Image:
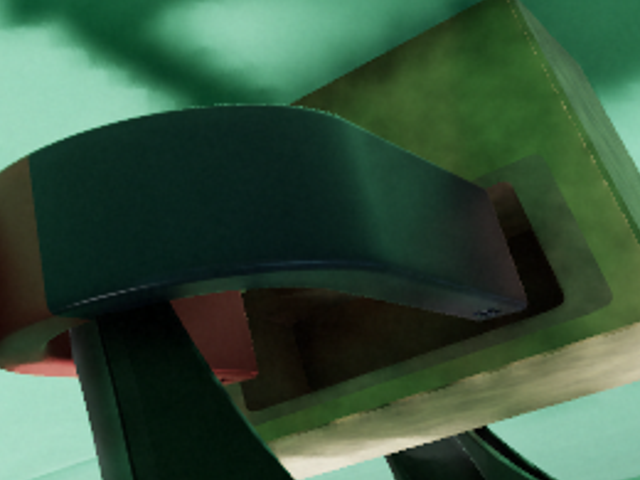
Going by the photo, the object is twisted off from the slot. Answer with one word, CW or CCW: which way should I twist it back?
CCW

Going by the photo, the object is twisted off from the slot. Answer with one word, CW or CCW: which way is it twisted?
CW

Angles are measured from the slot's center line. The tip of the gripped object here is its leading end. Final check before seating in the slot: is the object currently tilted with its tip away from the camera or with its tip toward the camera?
It is tilted with its tip 3° away from the camera.

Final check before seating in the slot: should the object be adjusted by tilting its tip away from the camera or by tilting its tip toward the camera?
It should be adjusted by tilting its tip 3° toward the camera.

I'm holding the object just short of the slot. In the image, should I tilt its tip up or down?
Down

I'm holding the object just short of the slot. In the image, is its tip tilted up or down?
Up

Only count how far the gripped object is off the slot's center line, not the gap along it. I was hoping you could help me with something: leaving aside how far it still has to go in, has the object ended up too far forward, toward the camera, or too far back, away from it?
back

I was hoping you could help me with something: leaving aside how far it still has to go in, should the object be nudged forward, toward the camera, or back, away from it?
forward
